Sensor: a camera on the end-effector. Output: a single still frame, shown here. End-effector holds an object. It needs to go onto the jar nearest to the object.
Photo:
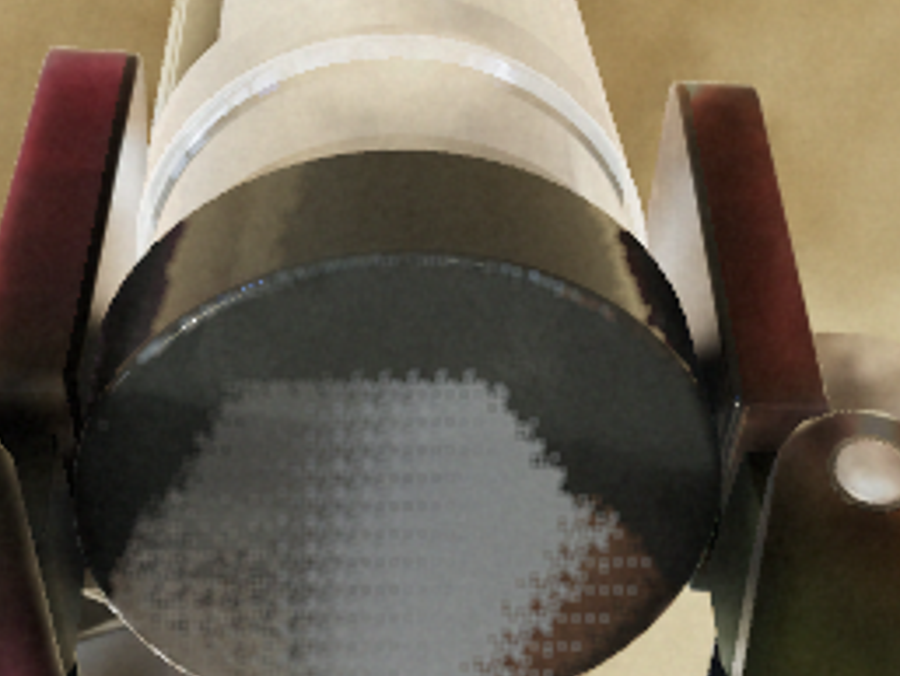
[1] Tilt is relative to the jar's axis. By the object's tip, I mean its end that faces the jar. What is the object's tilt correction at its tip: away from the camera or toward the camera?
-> The tip needs 3.6° away from the camera.
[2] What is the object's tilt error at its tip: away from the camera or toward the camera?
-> The tip is off by 3.6° toward the camera.
